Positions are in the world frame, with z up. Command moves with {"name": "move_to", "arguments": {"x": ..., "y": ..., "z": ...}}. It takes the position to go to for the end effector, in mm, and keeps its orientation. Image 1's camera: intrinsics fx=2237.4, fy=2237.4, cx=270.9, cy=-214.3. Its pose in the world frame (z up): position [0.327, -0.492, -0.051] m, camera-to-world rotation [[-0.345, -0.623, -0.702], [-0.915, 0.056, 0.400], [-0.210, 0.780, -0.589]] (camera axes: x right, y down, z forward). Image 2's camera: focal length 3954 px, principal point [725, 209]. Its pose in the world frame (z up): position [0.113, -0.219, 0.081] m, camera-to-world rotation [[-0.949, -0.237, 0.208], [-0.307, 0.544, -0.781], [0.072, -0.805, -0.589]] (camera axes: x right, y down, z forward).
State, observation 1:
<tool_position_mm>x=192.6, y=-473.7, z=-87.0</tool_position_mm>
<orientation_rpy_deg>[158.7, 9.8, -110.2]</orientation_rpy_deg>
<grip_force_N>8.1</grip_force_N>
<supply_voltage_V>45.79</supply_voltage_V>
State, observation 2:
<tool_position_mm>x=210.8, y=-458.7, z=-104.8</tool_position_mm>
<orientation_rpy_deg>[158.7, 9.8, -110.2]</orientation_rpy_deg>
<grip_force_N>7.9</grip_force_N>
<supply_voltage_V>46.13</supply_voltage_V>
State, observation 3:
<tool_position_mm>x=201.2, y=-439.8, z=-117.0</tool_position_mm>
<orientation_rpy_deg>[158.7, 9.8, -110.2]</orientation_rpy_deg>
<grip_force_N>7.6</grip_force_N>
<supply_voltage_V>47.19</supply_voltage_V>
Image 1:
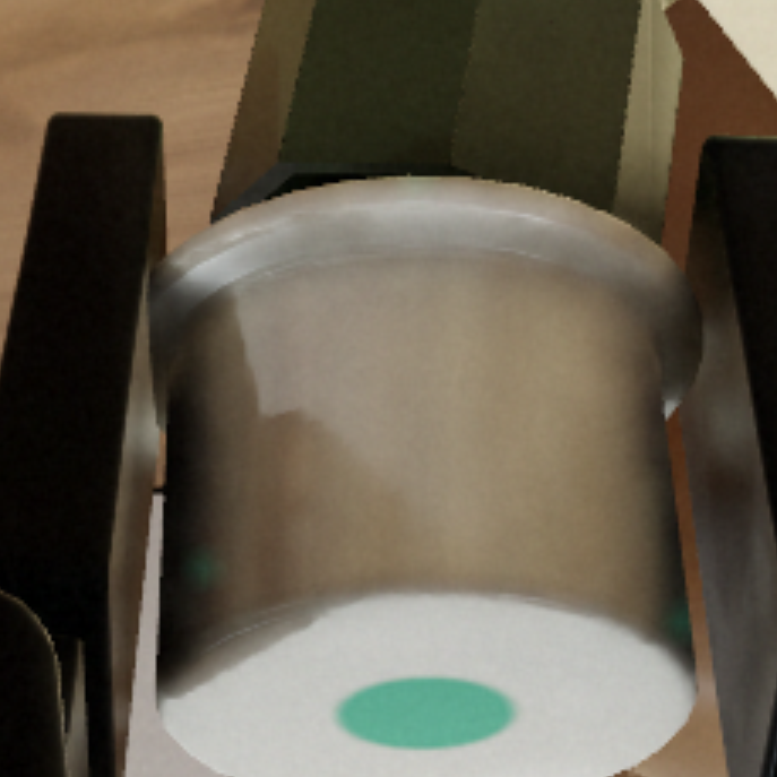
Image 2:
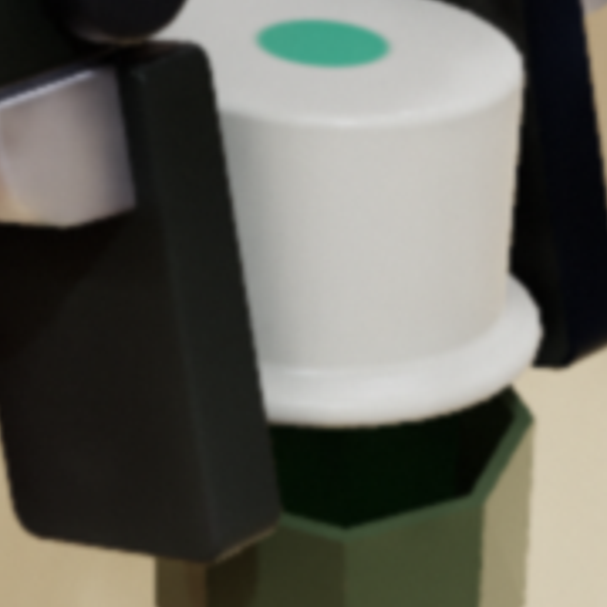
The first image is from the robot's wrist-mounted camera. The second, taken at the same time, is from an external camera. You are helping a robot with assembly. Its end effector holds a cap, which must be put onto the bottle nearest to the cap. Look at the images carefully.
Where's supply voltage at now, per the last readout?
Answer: 47.19 V

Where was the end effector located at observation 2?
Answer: x=210.8, y=-458.7, z=-104.8

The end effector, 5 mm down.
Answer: {"name": "move_to", "arguments": {"x": 201.2, "y": -439.8, "z": -122.0}}
